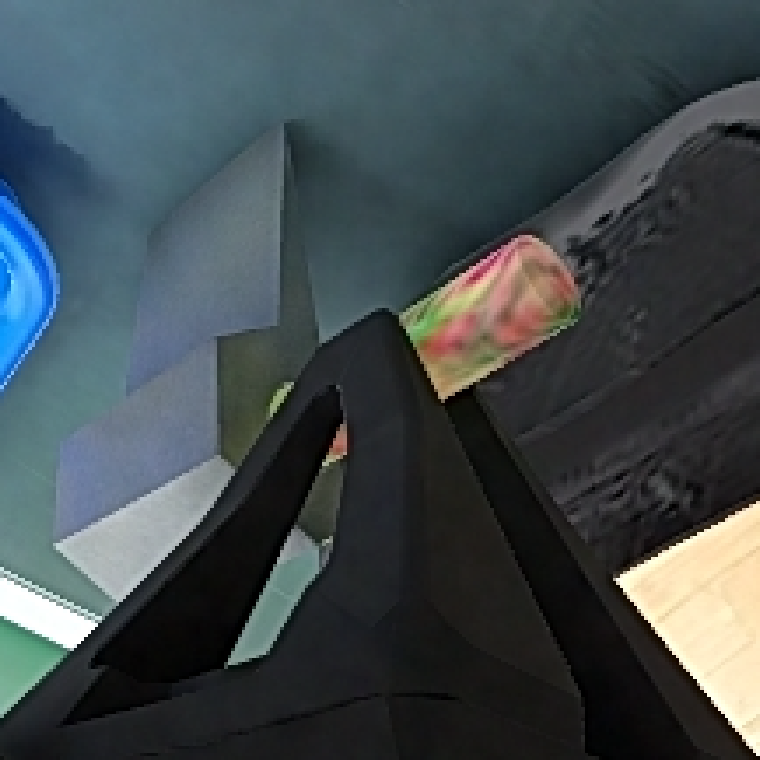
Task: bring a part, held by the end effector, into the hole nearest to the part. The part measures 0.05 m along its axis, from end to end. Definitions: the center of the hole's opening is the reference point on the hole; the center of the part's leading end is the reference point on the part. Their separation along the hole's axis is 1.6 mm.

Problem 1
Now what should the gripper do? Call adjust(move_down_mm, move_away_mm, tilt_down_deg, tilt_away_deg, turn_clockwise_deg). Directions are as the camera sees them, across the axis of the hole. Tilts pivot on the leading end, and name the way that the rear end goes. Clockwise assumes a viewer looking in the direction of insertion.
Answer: adjust(0.1, 4.4, 0, -3, 0)
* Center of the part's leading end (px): [298, 430]
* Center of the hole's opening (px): [307, 426]
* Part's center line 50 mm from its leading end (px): [555, 273]
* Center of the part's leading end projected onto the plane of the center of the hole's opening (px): [291, 434]
